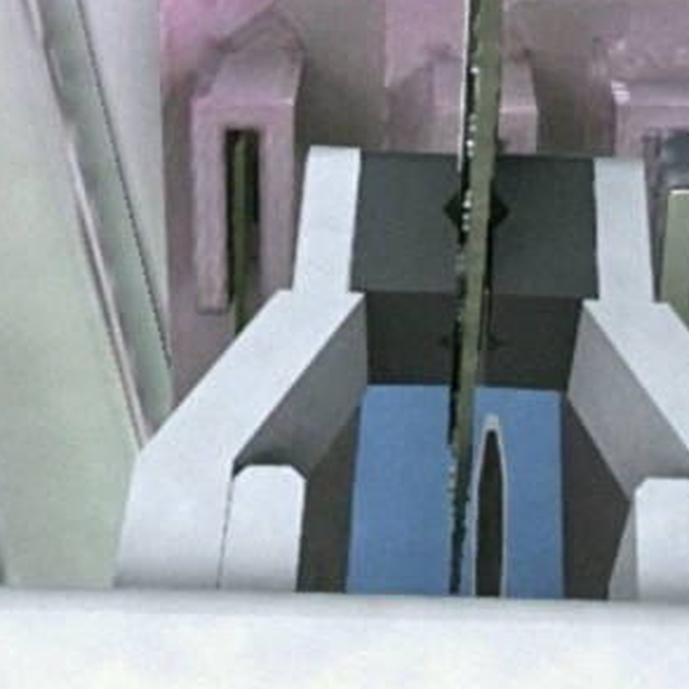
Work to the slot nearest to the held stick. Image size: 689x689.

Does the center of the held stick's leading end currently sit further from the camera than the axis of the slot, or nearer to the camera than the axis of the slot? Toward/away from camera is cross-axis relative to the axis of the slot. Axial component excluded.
Nearer
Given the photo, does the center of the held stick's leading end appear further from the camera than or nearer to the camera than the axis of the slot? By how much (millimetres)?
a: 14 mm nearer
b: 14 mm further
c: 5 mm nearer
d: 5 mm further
c
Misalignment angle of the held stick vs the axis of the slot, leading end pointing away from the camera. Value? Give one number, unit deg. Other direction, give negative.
1
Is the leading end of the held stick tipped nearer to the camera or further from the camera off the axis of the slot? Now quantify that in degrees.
1 degree further
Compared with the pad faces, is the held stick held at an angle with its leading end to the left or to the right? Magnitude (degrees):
0 degrees
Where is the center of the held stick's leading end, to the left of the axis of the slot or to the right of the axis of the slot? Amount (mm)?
5 mm left
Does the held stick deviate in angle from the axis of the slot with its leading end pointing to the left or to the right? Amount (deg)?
1 degree left
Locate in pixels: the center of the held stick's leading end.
(457, 477)
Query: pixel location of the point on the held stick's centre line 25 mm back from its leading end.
(462, 391)
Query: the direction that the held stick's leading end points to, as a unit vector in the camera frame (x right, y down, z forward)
[-0.05, 0.64, 0.76]
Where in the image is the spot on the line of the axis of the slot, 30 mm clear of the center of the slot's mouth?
(496, 436)
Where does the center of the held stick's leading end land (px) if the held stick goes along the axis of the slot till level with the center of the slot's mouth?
(454, 557)
